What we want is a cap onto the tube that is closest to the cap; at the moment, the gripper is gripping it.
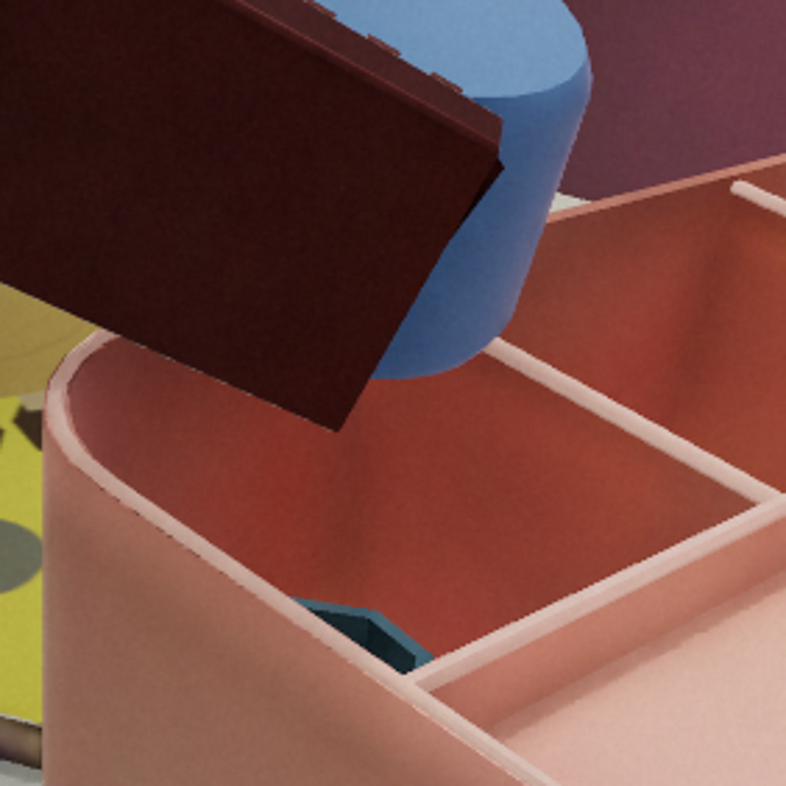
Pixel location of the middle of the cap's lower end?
[333, 278]

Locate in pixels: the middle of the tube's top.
[312, 663]

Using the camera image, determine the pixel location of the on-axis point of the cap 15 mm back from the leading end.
[371, 79]

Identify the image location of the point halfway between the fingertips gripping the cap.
[428, 140]

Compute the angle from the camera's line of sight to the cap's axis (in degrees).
59

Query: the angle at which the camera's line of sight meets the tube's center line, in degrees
55

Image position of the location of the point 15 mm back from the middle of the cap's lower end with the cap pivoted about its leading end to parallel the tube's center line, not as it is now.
[348, 62]

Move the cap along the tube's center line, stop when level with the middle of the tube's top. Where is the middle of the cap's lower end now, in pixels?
[306, 659]

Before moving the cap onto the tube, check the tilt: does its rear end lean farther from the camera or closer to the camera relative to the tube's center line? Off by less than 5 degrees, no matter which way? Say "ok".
Closer

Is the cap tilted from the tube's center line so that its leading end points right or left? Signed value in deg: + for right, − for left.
-6

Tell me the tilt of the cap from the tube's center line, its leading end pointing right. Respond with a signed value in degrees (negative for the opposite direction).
-6

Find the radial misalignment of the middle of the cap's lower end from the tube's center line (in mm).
1
